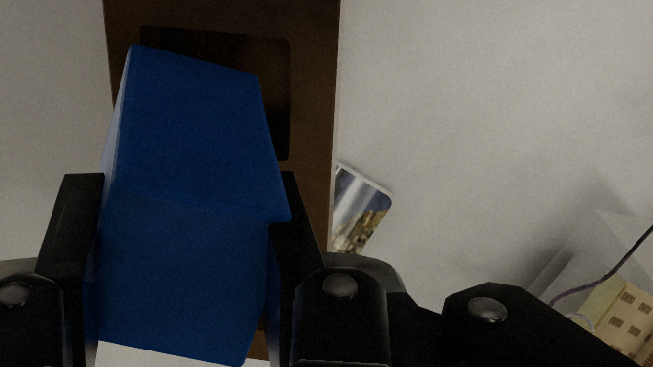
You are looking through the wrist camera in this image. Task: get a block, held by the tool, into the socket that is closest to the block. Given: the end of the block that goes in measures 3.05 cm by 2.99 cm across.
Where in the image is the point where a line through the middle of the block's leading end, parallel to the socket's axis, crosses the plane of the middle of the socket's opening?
(185, 101)
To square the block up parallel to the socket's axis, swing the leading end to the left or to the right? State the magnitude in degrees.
9° right
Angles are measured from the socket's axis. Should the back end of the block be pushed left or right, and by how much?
Left, 9°
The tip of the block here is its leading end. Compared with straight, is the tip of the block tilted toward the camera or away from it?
The tip is tilted 14° away from the camera.
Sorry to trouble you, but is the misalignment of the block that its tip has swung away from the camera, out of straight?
Yes
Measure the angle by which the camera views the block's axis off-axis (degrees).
25
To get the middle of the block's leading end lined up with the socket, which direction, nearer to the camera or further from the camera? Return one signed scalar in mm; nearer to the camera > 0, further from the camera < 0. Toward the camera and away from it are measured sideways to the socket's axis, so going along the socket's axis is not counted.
4.3
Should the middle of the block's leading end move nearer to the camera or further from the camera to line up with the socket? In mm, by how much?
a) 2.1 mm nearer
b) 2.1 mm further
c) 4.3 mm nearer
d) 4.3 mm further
c
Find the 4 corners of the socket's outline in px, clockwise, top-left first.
(138, 25), (291, 36), (288, 161), (148, 148)
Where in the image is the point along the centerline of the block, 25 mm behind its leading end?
(179, 172)
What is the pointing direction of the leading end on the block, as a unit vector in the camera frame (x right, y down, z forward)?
[-0.04, -0.33, 0.94]
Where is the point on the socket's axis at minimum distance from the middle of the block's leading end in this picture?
(210, 112)
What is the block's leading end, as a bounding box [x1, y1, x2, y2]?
[99, 41, 261, 190]
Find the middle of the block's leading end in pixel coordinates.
(179, 118)
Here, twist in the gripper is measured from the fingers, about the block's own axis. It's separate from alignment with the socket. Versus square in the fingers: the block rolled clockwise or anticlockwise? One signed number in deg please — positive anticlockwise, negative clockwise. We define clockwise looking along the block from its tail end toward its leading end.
-15
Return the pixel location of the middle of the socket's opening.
(215, 95)
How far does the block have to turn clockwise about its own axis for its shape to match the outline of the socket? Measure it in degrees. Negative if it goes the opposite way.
-16
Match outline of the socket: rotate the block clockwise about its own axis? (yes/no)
No
